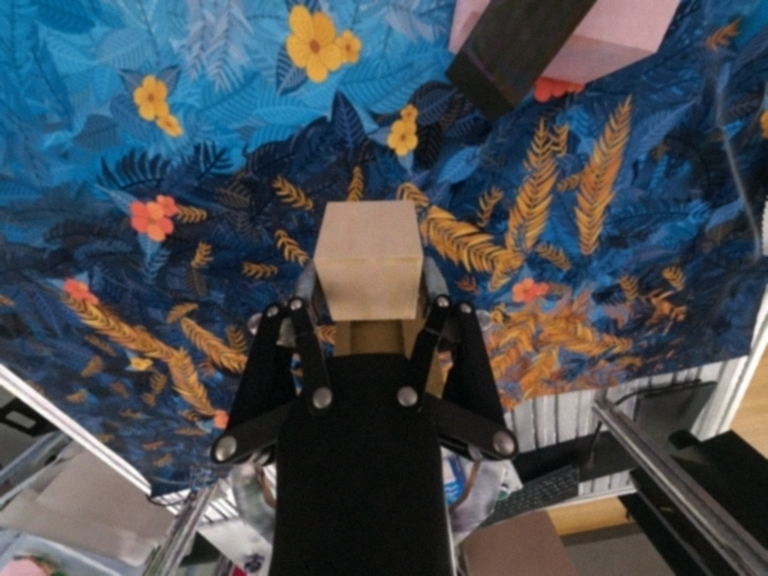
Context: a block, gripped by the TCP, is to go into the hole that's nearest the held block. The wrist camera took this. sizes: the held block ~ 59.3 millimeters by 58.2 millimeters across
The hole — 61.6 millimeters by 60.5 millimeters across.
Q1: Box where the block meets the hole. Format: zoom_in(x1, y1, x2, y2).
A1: zoom_in(270, 200, 490, 420)
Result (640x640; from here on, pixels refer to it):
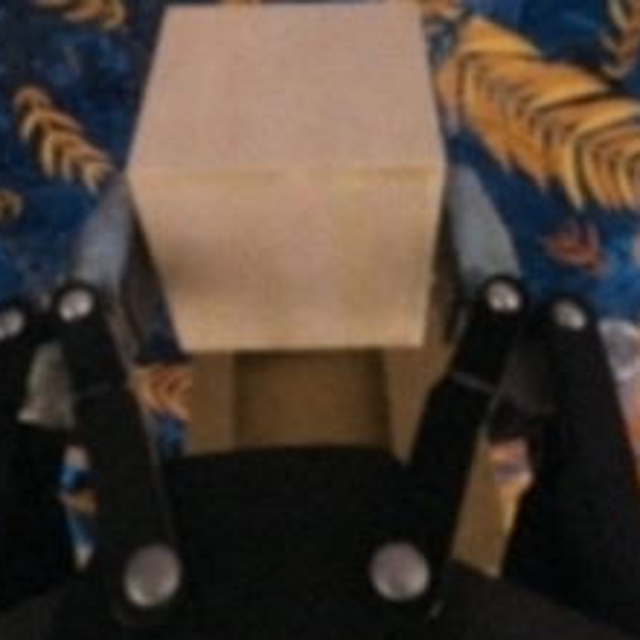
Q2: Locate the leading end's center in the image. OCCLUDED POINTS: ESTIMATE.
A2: (302, 259)
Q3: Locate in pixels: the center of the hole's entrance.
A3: (310, 408)
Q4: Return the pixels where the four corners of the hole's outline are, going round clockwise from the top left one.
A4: (232, 344), (384, 338), (399, 481), (224, 489)
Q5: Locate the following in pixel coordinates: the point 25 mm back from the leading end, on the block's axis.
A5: (297, 194)
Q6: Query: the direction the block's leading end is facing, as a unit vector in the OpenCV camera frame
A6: [0.02, 0.65, 0.76]
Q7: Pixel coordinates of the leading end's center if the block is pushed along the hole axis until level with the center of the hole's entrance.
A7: (313, 422)
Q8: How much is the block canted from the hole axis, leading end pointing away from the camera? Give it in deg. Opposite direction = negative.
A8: 0
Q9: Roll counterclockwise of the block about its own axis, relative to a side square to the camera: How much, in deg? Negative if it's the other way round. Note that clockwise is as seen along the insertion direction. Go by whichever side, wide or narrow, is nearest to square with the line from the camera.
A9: -4
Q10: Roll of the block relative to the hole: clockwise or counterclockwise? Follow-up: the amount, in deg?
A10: 2° clockwise
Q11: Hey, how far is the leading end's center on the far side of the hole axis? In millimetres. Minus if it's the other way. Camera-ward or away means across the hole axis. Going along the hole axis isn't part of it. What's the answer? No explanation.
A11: -5.9
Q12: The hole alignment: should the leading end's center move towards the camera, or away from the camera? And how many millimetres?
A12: 5.9 mm away
